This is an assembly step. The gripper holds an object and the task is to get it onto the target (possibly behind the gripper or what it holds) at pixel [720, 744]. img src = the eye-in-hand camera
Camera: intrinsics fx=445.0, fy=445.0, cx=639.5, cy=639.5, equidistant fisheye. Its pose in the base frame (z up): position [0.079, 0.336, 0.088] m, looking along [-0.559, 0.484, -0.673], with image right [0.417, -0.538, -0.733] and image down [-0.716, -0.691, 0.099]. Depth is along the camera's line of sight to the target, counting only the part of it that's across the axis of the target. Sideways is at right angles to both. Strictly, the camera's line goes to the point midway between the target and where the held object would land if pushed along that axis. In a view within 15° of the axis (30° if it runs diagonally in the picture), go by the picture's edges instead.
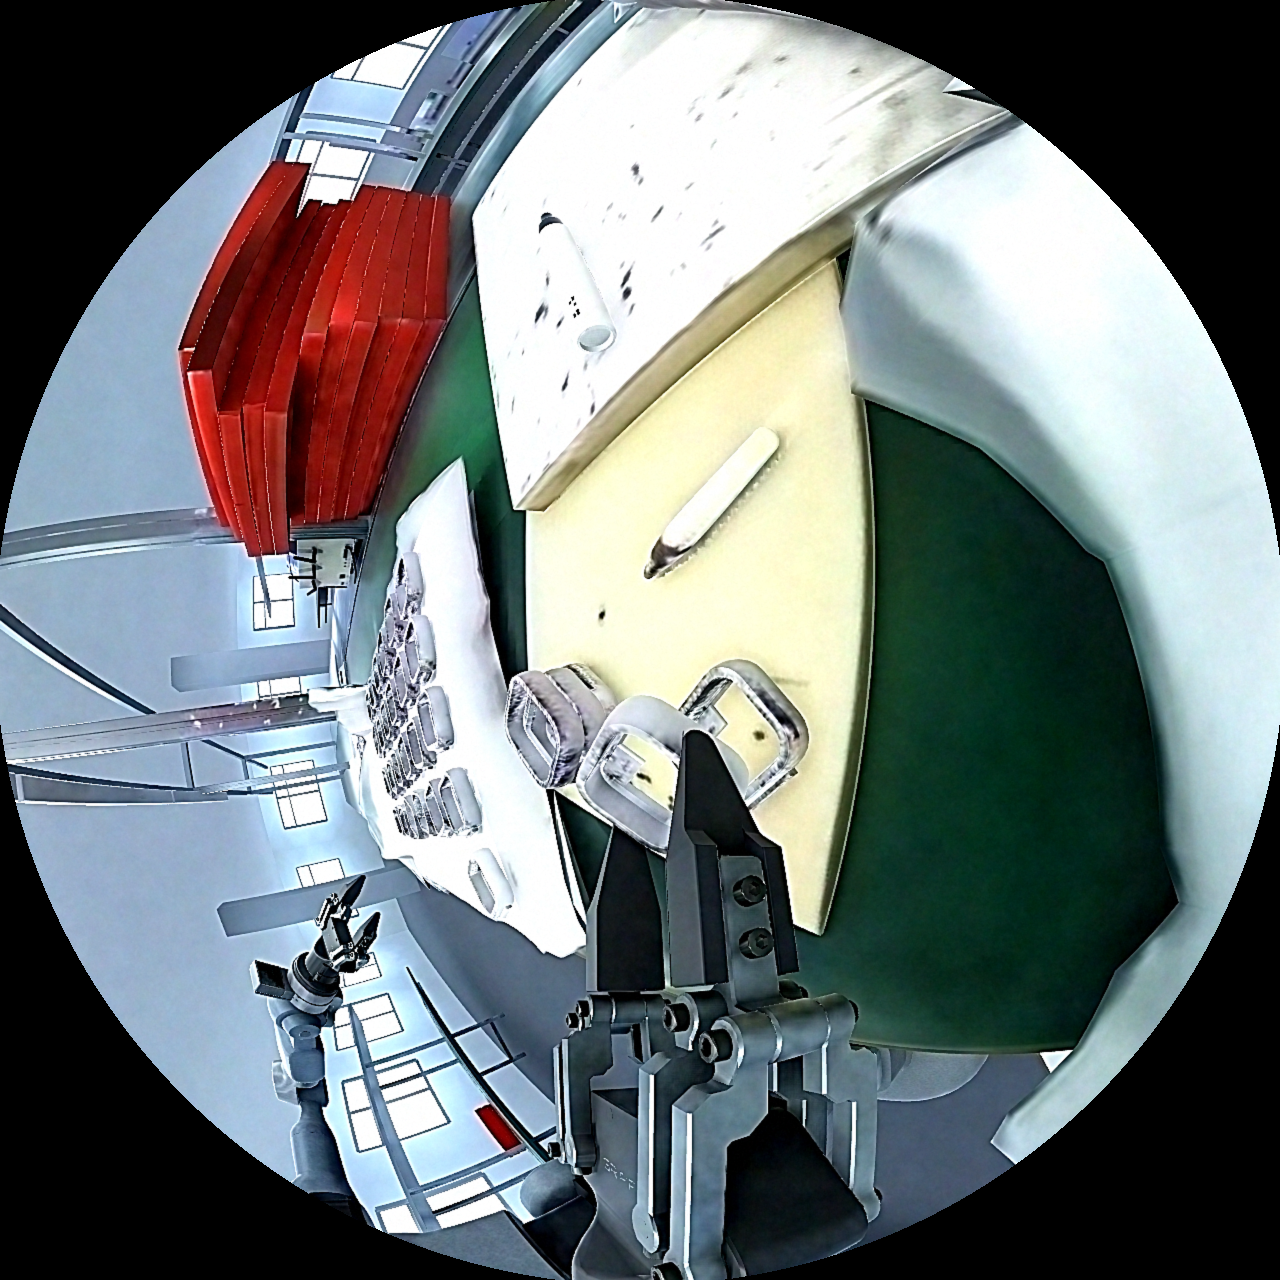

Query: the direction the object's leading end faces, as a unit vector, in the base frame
[0.11, 0.43, -0.90]
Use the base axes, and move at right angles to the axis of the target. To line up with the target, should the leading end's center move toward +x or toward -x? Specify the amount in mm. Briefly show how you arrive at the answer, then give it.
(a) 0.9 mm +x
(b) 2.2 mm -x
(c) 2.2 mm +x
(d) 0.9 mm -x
Move toward the bottom of the picture ≈ -0.7 mm, along [-0.31, -0.95, 0.00]
Move away from the viewer ≈ -2.1 mm, along [-0.95, 0.31, 0.00]
x: -0.7 × -0.31 + -2.1 × -0.95 = 2.2 mm
=> c
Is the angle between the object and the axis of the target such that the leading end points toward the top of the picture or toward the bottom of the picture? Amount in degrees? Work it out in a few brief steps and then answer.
Leading end at (663, 771)
10 mm back along its center line: (648, 794)
If it were straight, that would be at (638, 781)
The difference has a component of 15.3 px toward the bottom of the picture
At about 3.49 px/mm, that's 15.3 / 3.49 = 4.4 mm
Its rear end leans asin(4.4 / 10) = 26° that way, so its leading end points toward the top of the picture
=> 26 deg up
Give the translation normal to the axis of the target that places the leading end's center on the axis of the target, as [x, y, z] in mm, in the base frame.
[2.2, 0.0, 0.0]
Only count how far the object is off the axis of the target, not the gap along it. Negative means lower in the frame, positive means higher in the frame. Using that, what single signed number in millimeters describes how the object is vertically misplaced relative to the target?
-0.7 mm
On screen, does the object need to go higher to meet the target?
Yes
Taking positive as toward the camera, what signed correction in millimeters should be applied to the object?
+2.1 mm
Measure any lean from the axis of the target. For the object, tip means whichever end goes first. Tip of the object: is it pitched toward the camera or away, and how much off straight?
Away, 2°
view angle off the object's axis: 52 deg
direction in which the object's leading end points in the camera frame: [0.47, -0.46, 0.75]
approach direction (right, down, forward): [0.73, -0.10, 0.67]
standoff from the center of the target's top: 25.6 mm
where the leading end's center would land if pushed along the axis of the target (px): (716, 748)
